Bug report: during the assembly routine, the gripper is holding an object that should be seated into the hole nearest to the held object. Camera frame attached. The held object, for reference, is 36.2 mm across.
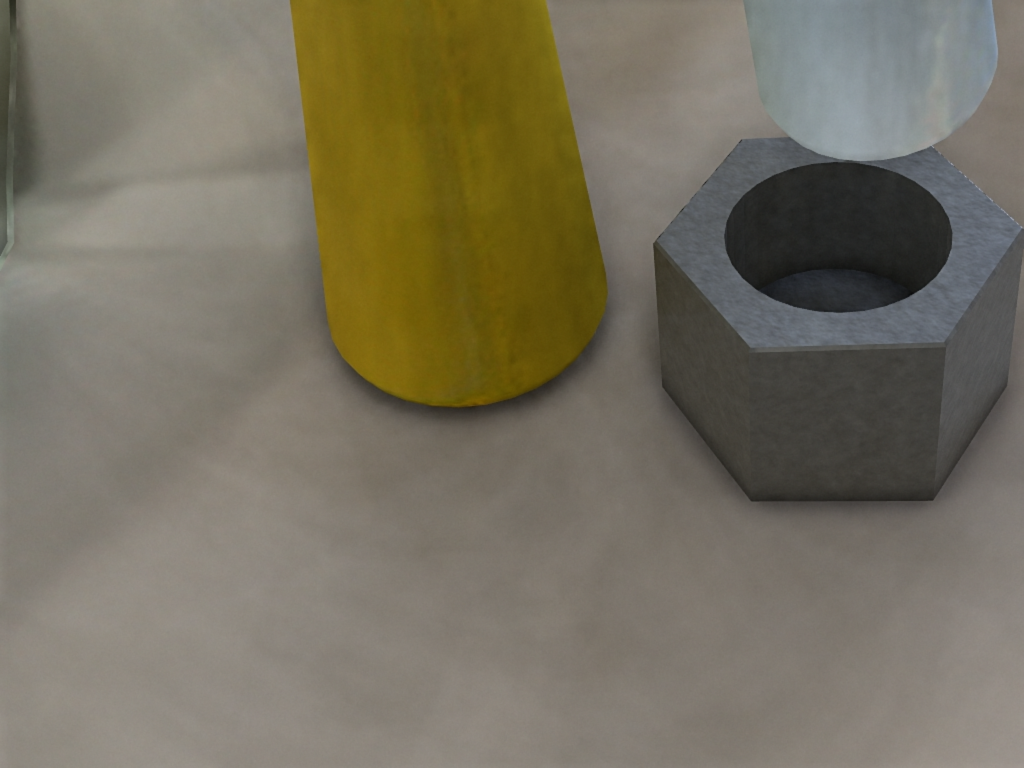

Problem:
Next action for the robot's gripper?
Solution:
Tilt the object's top 8.0° right and 6.5° away from the camera, pivoting on its lower end. Move the object 5.6 mm left and 0.9 mm away from the camera. Then slide it straight in.
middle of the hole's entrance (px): (837, 234)
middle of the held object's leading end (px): (878, 82)
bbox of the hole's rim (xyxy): [724, 162, 952, 312]
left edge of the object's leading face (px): (766, 92)
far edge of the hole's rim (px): (840, 161)
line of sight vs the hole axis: 48.2°
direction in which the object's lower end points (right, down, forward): [0.25, 0.61, 0.75]
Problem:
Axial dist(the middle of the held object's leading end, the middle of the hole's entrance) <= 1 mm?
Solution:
no
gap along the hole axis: 32.3 mm
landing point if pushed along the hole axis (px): (871, 238)
